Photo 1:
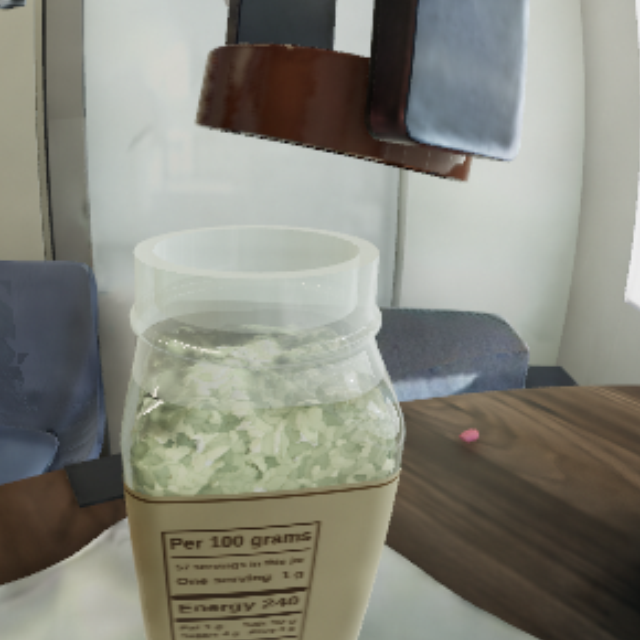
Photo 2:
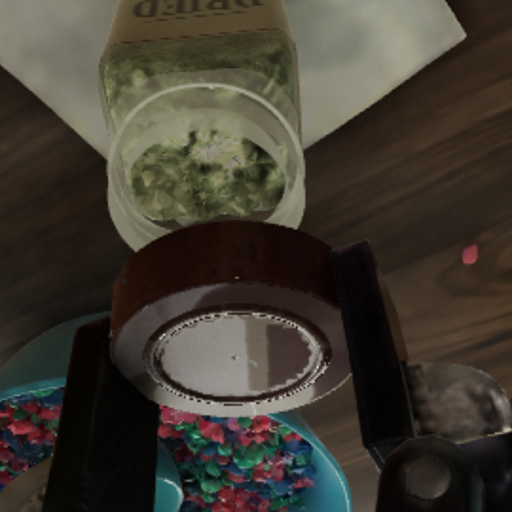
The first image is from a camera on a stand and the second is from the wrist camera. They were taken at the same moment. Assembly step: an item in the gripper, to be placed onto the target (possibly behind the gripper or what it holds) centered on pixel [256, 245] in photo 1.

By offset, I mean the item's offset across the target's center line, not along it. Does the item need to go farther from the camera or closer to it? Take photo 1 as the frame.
Closer to the camera, by 6.5 mm.

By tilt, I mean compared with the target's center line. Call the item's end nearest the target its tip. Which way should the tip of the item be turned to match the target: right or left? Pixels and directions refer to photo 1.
Right

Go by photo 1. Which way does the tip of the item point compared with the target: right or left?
Left

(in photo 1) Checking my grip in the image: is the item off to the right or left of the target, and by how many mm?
Right, 11.7 mm
